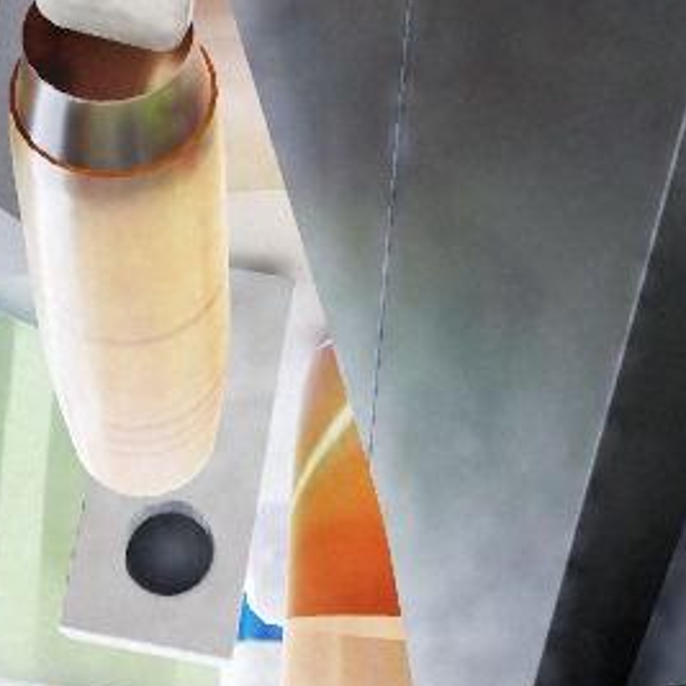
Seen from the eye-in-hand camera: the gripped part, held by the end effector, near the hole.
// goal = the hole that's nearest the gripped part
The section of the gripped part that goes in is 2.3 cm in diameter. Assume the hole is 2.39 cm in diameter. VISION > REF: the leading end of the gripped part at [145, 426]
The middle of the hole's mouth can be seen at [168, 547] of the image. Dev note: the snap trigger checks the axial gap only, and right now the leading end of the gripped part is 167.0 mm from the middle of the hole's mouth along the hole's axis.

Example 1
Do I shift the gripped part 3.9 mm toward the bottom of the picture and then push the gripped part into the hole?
Not yet. That move goes the wrong way. Swing the gripped part's rear end 10° toward the bottom of the picture, pivoting on its leading end. Shift the gripped part 3.9 mm toward the top of the picture. Then slide it straight in.
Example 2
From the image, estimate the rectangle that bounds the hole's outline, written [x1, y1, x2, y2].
[121, 499, 214, 596]
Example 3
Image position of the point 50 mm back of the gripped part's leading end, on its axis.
[129, 261]
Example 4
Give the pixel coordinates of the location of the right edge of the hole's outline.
[215, 547]
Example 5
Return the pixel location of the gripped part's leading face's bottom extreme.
[143, 497]
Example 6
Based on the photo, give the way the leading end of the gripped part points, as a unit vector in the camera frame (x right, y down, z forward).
[0.00, 0.55, 0.83]
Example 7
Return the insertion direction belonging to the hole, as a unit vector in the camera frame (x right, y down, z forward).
[-0.01, 0.39, 0.92]
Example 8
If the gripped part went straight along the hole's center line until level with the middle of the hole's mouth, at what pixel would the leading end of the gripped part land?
[169, 563]
